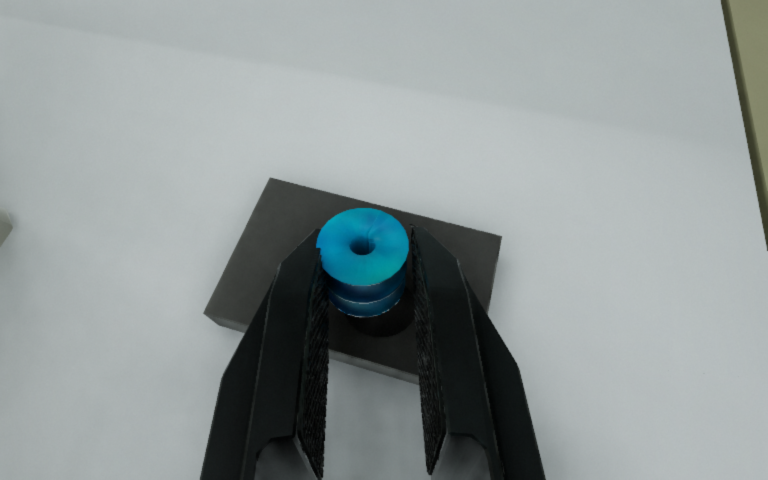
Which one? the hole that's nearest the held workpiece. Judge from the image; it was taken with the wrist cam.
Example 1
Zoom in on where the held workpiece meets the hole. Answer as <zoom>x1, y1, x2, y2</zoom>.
<zoom>280, 250, 450, 420</zoom>
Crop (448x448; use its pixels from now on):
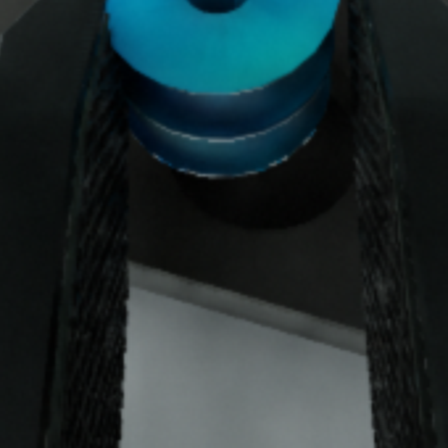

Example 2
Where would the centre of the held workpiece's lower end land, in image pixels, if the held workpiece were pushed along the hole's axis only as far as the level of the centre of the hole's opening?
(227, 115)

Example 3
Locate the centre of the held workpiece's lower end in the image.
(223, 78)

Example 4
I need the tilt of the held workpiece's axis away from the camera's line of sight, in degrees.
29 degrees

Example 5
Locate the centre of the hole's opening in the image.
(265, 128)

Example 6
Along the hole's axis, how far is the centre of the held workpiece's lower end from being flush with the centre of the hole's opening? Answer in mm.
11 mm

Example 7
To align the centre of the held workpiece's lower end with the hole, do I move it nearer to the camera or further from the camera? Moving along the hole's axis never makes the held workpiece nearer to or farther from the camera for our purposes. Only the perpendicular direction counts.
Nearer

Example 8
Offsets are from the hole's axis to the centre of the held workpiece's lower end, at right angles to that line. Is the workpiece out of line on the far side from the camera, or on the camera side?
On the far side from the camera, 2 mm.

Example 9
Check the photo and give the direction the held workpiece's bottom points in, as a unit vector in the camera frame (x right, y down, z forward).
[0.00, 0.57, 0.82]

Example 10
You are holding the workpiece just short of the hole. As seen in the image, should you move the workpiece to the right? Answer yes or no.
Yes

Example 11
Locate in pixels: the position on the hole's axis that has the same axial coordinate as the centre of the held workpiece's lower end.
(265, 92)

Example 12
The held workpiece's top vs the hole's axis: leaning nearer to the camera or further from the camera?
Further

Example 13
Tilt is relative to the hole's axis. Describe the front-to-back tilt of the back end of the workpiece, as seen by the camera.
Leaning away from the camera

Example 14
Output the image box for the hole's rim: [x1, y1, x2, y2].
[162, 35, 366, 230]

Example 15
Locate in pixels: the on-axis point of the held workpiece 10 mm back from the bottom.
(220, 23)

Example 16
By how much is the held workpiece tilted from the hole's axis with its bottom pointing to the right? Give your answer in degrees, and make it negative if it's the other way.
0

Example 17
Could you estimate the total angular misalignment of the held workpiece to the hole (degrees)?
8 degrees
